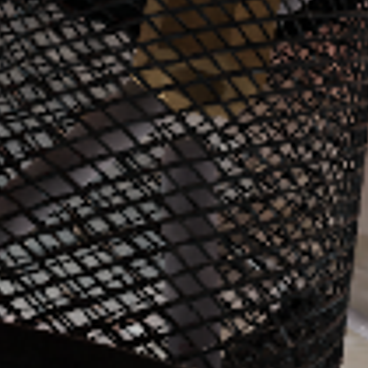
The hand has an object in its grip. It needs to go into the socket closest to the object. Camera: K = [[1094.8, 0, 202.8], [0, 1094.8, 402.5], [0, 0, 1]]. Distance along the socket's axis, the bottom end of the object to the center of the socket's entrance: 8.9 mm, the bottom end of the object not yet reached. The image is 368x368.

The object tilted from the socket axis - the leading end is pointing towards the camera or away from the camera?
Towards
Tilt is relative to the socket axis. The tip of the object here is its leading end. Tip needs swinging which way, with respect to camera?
Away from the camera.
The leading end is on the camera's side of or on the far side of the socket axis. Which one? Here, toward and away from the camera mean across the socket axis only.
Camera's side
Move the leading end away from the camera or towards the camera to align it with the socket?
Away
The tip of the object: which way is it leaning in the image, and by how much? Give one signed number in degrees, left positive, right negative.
14°
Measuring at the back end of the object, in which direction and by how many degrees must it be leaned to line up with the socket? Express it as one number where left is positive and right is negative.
+14°
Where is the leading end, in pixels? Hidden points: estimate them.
(187, 137)
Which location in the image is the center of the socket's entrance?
(196, 85)
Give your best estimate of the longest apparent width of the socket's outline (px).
62
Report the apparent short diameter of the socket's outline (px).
32
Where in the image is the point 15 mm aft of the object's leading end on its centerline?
(191, 250)
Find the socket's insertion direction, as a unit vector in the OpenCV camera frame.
[0.18, -0.95, 0.24]
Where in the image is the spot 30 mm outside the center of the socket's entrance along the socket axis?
(153, 288)
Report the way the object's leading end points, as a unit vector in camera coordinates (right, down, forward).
[-0.03, -1.00, -0.02]
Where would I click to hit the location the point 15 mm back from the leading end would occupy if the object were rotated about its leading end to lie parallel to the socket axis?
(166, 240)
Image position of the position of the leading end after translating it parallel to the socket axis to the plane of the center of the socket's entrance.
(199, 79)
